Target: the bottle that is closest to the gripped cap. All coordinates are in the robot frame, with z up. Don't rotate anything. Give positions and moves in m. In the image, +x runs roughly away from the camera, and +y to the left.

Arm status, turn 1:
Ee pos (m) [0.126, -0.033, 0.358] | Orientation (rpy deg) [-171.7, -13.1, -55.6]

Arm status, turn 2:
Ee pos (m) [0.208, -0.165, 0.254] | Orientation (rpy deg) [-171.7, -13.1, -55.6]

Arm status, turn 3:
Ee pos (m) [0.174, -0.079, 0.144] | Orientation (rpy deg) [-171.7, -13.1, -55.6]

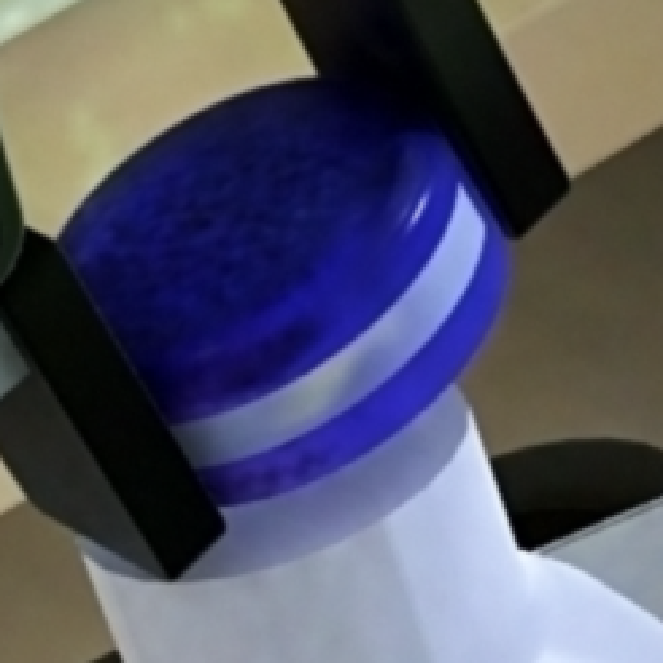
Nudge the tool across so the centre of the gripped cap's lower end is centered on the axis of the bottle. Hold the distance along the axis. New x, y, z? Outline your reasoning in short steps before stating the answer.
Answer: Now at [0.174, -0.079, 0.144]
Move by [-0.004, 0.006, 0.000]
x: 0.174 - 0.004 = 0.170
y: -0.079 + 0.006 = -0.073
z: 0.144 + 0.000 = 0.144
=> [0.170, -0.073, 0.144]

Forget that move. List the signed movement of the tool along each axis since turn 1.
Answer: [0.048, -0.046, -0.214]
